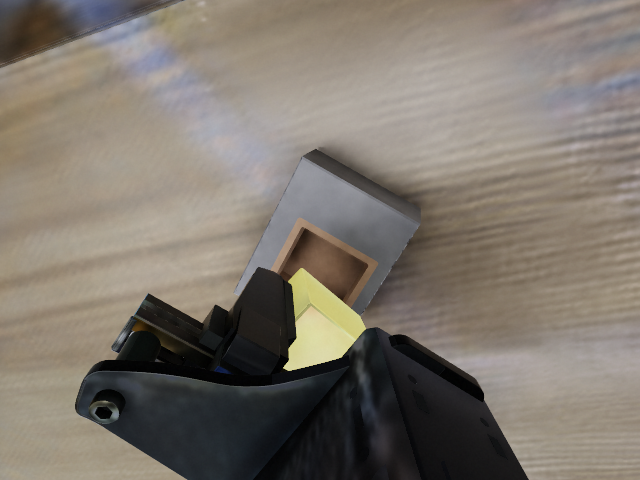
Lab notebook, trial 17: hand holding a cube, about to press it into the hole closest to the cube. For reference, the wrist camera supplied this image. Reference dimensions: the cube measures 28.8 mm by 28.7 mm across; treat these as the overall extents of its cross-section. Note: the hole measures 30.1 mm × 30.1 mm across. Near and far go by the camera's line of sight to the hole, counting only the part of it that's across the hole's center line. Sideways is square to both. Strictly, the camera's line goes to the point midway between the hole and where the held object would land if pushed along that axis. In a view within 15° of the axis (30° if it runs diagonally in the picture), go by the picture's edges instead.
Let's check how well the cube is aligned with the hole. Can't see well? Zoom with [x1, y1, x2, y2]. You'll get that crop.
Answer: [210, 190, 440, 420]
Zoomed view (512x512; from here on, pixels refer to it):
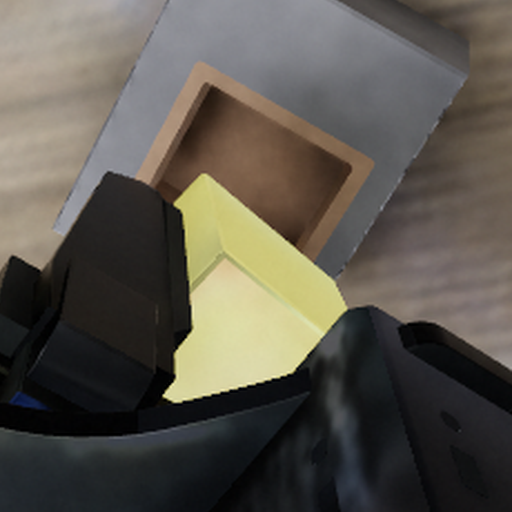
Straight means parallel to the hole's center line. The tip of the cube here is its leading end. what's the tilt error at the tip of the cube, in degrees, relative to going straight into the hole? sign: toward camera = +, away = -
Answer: -10.6°
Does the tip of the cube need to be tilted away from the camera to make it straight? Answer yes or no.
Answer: no
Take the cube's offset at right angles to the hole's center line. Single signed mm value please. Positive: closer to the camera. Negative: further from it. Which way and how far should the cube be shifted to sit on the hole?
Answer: 5
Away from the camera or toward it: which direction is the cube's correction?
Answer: Toward the camera.
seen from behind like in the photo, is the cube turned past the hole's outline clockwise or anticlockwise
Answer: clockwise
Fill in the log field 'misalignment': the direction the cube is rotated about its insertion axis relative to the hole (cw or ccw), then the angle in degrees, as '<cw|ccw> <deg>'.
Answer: cw 15.0
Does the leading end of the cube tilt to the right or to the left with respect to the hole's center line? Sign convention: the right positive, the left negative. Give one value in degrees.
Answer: -15.5
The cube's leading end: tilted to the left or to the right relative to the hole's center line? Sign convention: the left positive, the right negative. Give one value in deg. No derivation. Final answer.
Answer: 15.5
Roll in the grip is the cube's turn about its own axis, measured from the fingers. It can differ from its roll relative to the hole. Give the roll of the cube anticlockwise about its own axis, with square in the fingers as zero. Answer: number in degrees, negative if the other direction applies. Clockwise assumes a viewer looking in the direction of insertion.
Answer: -7.8
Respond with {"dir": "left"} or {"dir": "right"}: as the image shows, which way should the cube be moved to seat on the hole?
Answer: {"dir": "left"}
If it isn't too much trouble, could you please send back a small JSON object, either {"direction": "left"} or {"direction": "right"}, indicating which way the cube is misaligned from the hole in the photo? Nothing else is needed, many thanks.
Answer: {"direction": "right"}
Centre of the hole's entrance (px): [240, 191]
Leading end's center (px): [209, 292]
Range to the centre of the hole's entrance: 18.9 cm
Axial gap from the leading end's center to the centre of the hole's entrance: 27 mm
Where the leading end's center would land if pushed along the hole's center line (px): [244, 223]
